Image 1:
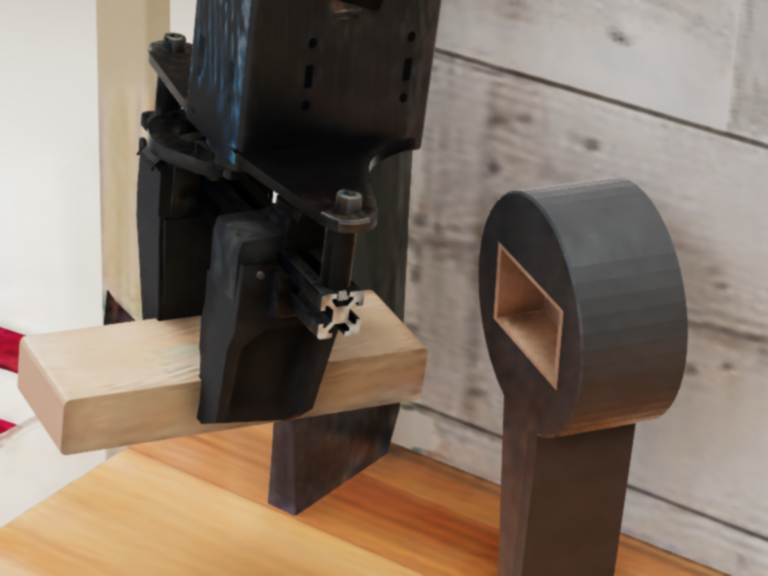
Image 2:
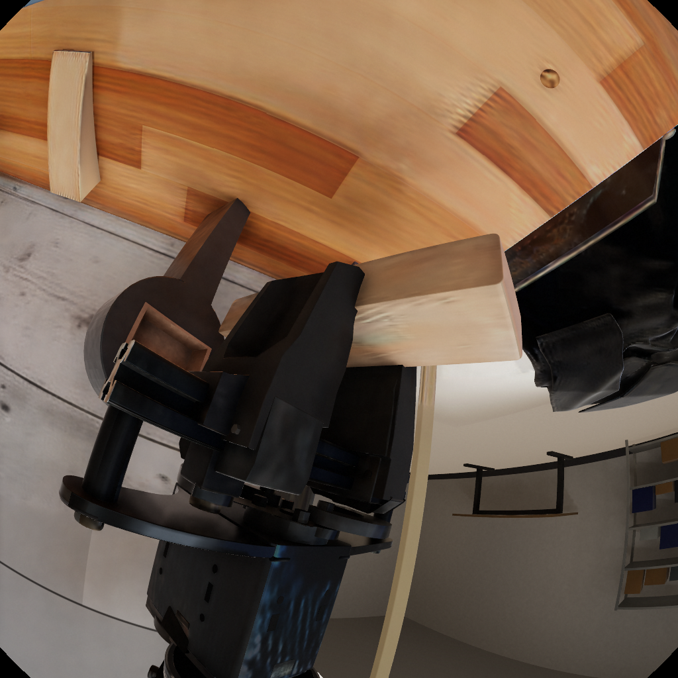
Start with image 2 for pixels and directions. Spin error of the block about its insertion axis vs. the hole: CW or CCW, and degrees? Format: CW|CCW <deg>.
CW 2

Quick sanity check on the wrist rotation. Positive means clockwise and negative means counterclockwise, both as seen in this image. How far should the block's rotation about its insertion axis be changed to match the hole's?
-2°

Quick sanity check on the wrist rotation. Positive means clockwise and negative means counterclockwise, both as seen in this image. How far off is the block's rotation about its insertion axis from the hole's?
2°

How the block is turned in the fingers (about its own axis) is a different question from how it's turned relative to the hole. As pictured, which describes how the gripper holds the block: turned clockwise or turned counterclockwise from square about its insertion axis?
It's held turned clockwise from square.

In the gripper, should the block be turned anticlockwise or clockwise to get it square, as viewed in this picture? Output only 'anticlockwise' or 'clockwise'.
anticlockwise

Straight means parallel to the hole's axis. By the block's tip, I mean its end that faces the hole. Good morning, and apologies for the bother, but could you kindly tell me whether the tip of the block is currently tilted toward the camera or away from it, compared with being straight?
Away

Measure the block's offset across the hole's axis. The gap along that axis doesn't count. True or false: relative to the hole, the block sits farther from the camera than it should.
True

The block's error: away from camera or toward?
Away from the camera.

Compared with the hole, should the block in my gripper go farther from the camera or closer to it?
It should go closer to the camera.
